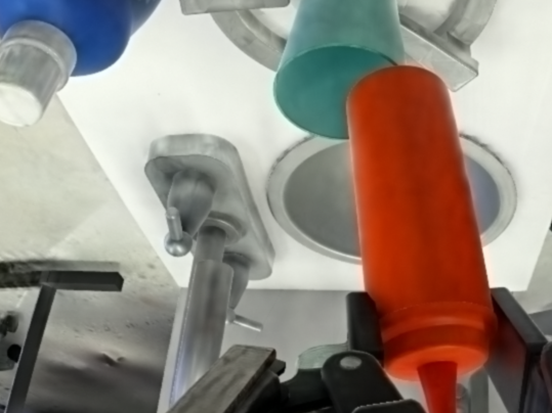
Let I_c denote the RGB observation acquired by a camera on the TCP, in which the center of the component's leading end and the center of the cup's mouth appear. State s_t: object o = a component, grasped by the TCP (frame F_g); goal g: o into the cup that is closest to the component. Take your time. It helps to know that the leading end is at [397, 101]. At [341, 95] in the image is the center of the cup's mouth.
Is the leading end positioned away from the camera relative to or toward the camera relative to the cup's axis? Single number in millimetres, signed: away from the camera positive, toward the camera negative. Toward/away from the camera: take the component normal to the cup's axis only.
-5.9
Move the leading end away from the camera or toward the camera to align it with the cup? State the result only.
away
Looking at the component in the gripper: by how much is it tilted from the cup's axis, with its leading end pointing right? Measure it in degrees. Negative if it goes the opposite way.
-7
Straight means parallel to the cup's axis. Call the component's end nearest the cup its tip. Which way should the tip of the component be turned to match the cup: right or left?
Right
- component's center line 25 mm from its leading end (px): [407, 158]
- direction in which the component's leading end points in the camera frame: [-0.05, -0.87, 0.49]
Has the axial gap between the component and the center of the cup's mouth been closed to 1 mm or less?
no
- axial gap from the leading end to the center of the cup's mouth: 7.2 mm
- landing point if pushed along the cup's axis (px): [397, 86]
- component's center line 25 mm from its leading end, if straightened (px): [397, 158]
